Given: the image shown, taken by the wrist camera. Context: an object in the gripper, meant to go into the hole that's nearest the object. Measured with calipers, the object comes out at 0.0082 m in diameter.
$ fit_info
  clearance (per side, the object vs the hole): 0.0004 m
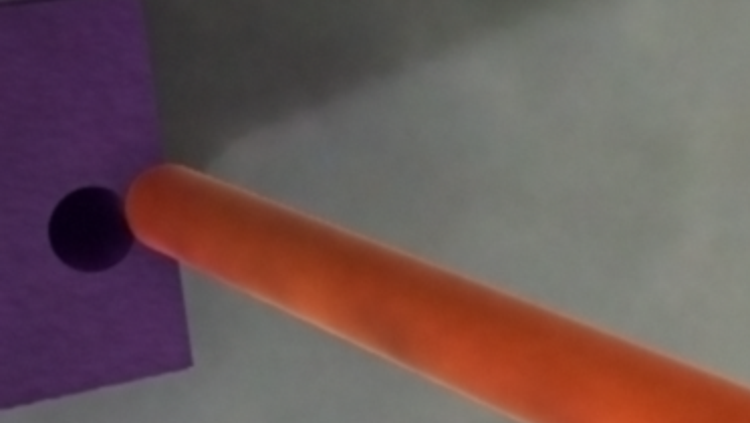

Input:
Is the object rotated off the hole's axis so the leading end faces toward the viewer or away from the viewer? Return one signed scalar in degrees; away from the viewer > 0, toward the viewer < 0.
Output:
1.4
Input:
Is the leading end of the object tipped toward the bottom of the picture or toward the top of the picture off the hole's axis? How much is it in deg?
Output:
up, 1.0°
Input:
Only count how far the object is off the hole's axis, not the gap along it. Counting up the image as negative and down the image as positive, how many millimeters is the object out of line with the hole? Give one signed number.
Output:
-4.8 mm
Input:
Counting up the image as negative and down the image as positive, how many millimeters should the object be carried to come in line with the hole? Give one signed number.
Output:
+4.8 mm
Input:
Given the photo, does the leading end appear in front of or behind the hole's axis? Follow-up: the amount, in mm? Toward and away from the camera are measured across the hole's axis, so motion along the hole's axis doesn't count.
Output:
in front, 4.2 mm
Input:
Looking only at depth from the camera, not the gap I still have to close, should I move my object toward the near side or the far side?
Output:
Toward the far side.
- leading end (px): [167, 206]
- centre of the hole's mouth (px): [92, 229]
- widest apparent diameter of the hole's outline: 89 px
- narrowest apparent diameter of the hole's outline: 85 px
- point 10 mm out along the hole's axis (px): [129, 245]
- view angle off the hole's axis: 21.9°
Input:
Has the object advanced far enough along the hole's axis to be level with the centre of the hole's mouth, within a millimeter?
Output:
no
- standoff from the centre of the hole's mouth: 24.5 mm
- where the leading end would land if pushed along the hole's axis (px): [73, 171]
